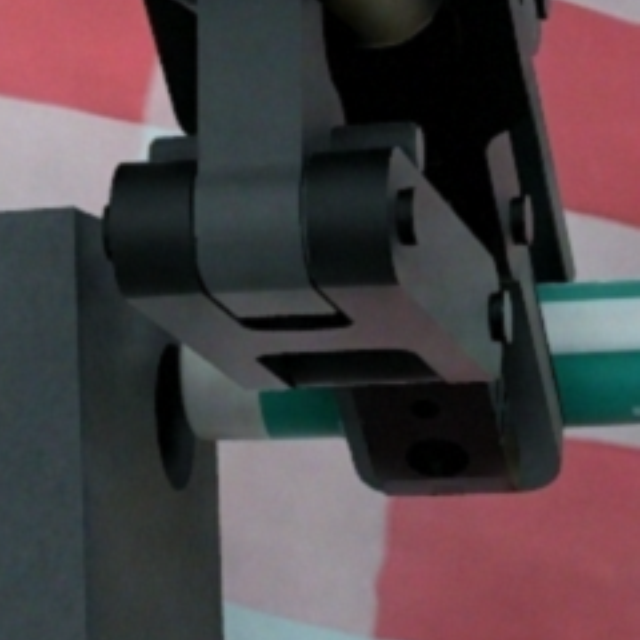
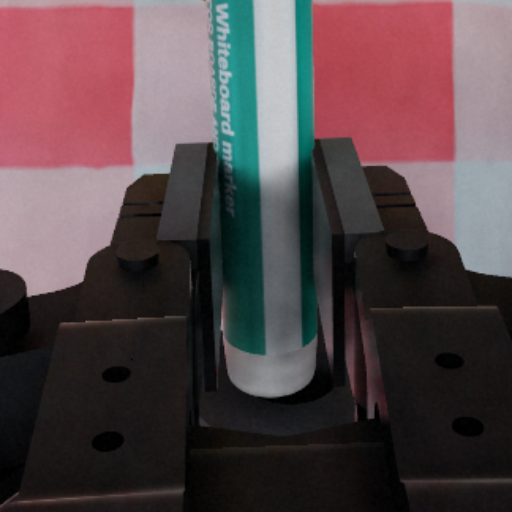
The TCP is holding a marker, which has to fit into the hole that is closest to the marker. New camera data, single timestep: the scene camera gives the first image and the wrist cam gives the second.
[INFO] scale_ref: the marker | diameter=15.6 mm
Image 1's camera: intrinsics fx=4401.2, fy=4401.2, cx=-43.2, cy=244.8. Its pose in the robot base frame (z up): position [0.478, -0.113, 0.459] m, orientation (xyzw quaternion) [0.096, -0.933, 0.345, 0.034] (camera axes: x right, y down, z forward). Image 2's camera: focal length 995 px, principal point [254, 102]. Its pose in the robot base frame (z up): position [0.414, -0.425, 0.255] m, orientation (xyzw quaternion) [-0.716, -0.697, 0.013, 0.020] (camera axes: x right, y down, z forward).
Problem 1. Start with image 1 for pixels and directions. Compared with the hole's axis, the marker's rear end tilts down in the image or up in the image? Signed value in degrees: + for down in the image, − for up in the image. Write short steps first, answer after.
Leading end at [192, 374]
30 mm back along its center line: [463, 361]
If it were straight, that would be at [461, 358]
The difference has a component of 2.5 px down in the image
At about 9.28 px/mm, that's 2.5 / 9.28 = 0.3 mm
Its rear end leans asin(0.3 / 30) = 1° that way, so its leading end points up in the image
So: 1

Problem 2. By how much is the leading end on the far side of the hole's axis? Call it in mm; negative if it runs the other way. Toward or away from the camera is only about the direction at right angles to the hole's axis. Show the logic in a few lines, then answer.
Image 1: leading end at [192, 374], hole at [175, 417]
Image 2: leading end at [271, 374], hole at [290, 373]
Let g be the gap along the axis, d the offset away from image 1's camera, and s the offset downward in image 1
s ≈ -4.6 mm
In image 1 it looks 2.1 mm out along the axis: 0.97 g + 0.26 d = 2.1
In image 2 it looks -3.1 mm across the axis (right is positive): -0.69 d + 0.73 s = -3.1
Solving: g = 2.3 mm, d = -0.4 mm
So: -0.4

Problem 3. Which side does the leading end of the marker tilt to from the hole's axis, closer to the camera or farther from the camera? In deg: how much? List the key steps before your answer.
If it were straight, the marker would be seen about 75° from end-on
It's seen about 77° from end-on
Its rear end leans 77 - 75 = 2° farther from the camera, so its leading end points closer to the camera
So: Closer, 2 degrees
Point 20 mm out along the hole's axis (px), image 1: [353, 407]
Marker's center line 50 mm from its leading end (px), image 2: [262, 90]
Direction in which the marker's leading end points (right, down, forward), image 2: [0.03, 0.94, 0.33]
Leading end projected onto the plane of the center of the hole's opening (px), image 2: [271, 386]
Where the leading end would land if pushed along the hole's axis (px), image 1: [172, 375]

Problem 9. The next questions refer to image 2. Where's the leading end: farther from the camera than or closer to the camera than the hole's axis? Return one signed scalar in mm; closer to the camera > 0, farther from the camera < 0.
3.3

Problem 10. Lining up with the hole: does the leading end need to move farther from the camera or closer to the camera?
Farther
